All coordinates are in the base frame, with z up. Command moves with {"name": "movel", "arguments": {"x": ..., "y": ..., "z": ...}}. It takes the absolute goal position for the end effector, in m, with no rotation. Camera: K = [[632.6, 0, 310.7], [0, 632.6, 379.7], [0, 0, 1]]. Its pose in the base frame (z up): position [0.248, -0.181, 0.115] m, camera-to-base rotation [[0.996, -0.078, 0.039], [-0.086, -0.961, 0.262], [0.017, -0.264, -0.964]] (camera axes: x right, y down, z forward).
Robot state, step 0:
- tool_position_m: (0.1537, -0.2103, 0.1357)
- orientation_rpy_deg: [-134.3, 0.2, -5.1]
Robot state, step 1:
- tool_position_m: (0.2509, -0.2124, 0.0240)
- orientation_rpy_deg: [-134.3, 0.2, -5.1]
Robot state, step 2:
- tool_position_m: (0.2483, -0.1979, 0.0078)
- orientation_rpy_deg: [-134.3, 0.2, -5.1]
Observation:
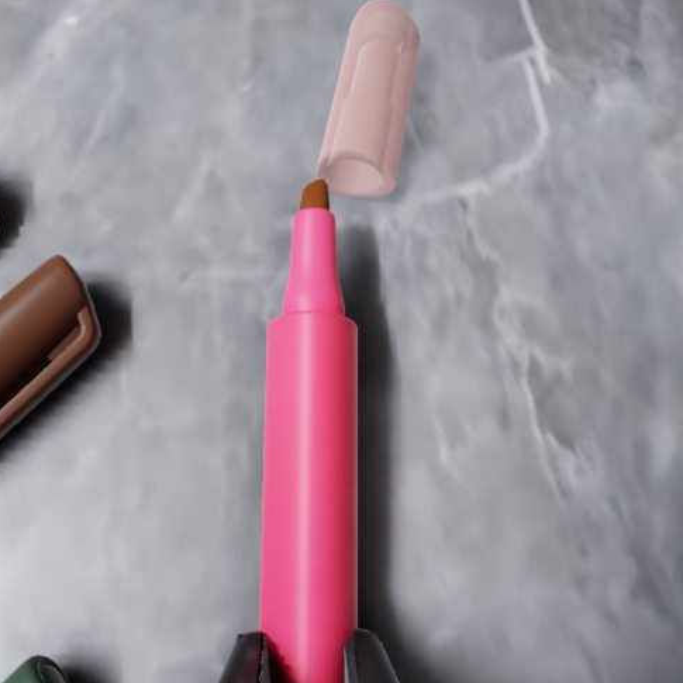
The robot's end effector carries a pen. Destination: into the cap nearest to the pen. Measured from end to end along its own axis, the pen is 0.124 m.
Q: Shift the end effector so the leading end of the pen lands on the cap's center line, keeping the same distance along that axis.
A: {"name": "movel", "arguments": {"x": 0.2539, "y": -0.1995, "z": -0.0016}}
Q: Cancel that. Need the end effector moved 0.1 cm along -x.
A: {"name": "movel", "arguments": {"x": 0.2473, "y": -0.1979, "z": 0.0078}}
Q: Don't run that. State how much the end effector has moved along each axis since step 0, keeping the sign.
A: (0.0946, 0.0124, -0.1279)
